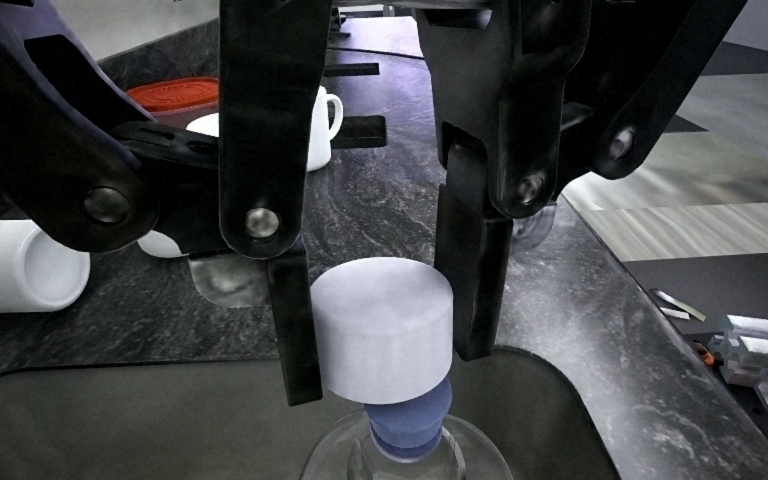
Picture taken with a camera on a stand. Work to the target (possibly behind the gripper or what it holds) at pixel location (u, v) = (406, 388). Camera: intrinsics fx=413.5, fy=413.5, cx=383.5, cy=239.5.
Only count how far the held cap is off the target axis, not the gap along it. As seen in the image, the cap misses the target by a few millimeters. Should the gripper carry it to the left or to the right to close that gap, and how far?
To the right, 5.2 mm
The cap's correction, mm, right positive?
5.2 mm
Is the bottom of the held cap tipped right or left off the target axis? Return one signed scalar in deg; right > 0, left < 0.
0
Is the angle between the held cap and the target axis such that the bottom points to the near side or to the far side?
near side
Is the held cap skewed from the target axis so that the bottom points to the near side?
yes
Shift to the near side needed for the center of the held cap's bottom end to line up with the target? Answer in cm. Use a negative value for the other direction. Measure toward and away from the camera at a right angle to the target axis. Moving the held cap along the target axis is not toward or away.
0.63
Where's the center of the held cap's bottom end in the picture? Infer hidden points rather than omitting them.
[382, 352]
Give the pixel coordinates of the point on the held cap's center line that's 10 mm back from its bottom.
[380, 316]
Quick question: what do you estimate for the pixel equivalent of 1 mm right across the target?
4.4
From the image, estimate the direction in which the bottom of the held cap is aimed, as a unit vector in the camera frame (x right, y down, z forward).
[0.04, 0.92, 0.39]
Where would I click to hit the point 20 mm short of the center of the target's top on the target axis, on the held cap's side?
[406, 325]
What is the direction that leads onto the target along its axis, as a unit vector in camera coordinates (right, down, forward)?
[0.03, 0.83, 0.56]
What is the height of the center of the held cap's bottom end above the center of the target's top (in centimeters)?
0.49
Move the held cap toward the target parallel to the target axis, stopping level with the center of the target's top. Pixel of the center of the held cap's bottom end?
[383, 366]
